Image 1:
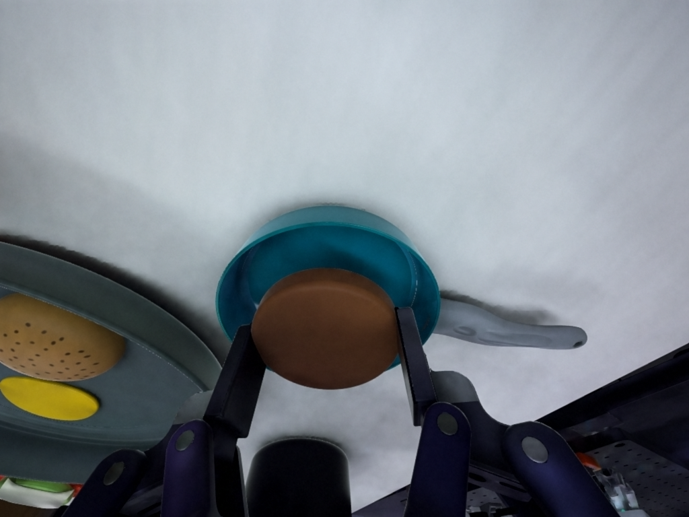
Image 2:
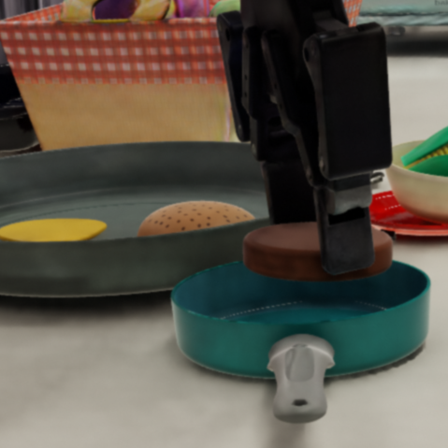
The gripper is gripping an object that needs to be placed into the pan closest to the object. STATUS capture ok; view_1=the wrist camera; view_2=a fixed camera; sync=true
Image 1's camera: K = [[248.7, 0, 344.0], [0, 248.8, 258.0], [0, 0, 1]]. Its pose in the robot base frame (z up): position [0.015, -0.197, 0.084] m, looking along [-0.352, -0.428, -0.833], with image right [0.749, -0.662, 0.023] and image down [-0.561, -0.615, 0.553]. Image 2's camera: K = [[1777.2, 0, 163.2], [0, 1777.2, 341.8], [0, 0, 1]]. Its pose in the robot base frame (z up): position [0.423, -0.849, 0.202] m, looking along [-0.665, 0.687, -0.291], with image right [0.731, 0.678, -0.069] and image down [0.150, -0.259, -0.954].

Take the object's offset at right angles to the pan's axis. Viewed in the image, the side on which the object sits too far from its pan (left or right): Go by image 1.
Left

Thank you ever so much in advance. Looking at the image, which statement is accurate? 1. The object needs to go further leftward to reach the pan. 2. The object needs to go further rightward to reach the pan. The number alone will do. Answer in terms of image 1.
2

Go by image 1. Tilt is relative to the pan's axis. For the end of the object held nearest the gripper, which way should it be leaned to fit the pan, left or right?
right

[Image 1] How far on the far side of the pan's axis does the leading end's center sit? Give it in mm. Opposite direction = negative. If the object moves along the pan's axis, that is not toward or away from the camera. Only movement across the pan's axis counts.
-8.0

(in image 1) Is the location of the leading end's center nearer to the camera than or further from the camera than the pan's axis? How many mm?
Nearer, 8.0 mm

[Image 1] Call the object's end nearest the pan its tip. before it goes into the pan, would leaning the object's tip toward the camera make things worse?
no
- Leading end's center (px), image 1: (328, 323)
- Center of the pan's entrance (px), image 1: (330, 321)
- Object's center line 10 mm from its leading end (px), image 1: (326, 340)
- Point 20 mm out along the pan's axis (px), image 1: (328, 355)
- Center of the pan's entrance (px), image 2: (299, 286)
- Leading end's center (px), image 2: (317, 266)
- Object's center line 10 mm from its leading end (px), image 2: (317, 243)
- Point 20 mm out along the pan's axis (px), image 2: (297, 242)
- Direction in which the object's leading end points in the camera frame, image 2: [0.01, 0.96, 0.26]
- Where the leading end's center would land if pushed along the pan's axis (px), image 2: (317, 284)
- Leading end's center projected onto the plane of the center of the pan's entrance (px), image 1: (328, 310)

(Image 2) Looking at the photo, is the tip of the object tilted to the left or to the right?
To the left.
